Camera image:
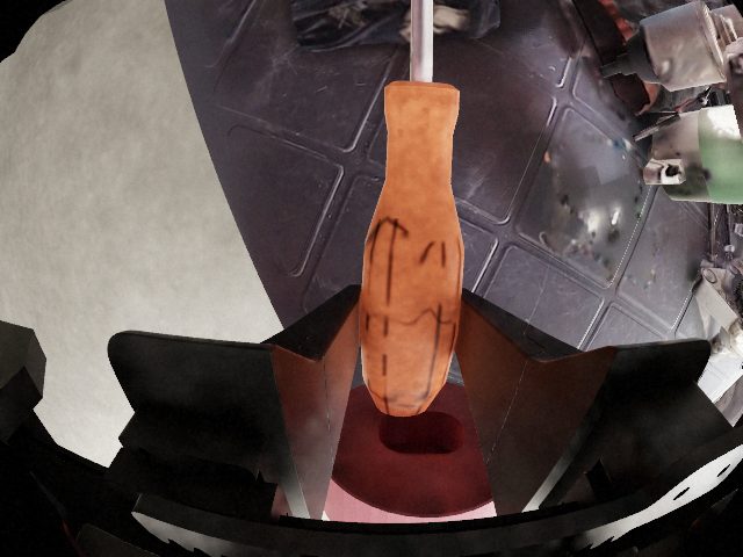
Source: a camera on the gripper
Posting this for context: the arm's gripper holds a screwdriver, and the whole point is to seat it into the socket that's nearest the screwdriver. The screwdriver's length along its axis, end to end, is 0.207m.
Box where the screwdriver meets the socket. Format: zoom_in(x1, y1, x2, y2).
zoom_in(130, 80, 580, 530)
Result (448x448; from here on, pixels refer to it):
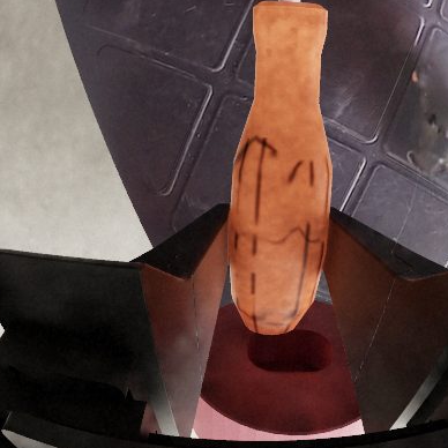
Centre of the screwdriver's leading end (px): [269, 325]
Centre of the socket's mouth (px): [290, 349]
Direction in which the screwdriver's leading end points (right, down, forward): [-0.01, 0.91, 0.42]
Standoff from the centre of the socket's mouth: 4 mm
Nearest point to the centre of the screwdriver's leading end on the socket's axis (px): [291, 341]
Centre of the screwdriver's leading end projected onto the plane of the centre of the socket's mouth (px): [268, 333]
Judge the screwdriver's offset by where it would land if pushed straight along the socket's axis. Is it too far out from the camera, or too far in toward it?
Too far out from the camera, 8 mm.
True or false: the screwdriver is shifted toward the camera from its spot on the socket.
False
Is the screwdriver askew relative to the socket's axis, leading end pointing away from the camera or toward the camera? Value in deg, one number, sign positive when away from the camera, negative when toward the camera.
+9.8
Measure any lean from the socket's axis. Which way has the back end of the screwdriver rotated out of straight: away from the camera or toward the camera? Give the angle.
Toward the camera, 9.8°
